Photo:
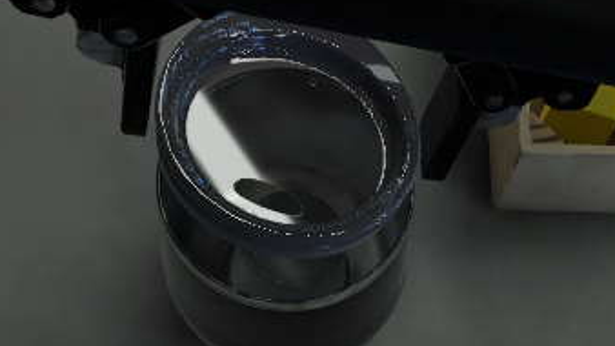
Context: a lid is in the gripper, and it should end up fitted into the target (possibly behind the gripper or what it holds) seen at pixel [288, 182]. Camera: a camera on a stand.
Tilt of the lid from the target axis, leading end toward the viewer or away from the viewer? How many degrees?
Toward, 11°
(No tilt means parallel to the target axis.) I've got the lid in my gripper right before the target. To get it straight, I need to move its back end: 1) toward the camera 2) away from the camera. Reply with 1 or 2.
1
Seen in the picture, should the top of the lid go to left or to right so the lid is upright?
left
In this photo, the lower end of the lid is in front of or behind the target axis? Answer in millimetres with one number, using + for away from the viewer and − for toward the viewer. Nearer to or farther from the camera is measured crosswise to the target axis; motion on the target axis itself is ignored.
4.5
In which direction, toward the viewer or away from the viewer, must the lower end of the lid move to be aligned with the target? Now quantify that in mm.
Toward, 4.5 mm
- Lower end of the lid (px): (285, 153)
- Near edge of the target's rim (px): (287, 300)
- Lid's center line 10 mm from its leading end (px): (291, 134)
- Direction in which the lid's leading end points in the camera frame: [-0.36, 0.42, 0.83]
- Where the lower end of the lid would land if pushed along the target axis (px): (285, 169)
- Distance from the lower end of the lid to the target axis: 4.6 mm
